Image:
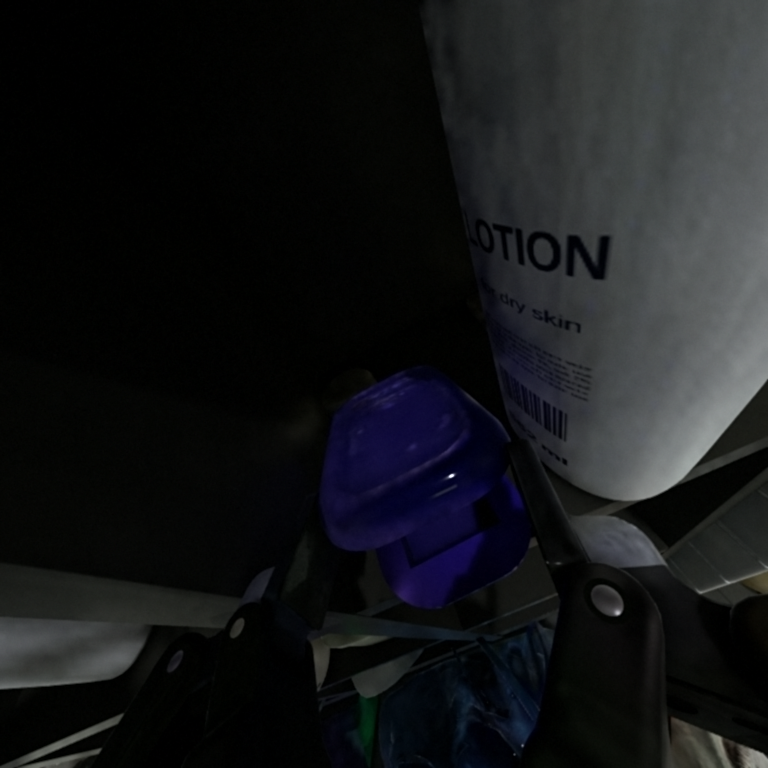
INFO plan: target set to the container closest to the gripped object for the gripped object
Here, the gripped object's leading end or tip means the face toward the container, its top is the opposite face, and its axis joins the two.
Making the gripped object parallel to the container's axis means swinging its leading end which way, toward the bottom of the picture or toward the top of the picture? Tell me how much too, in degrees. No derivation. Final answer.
up, 23.6 degrees
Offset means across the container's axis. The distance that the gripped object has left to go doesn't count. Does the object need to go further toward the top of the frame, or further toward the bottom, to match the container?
Further toward the bottom
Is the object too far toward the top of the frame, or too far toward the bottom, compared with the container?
Too far toward the top
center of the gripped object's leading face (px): (398, 433)
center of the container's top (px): (421, 473)
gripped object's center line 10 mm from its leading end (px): (388, 416)
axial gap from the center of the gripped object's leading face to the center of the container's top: 35.0 mm
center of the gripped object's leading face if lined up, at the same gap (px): (397, 442)
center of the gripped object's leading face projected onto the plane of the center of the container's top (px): (421, 465)
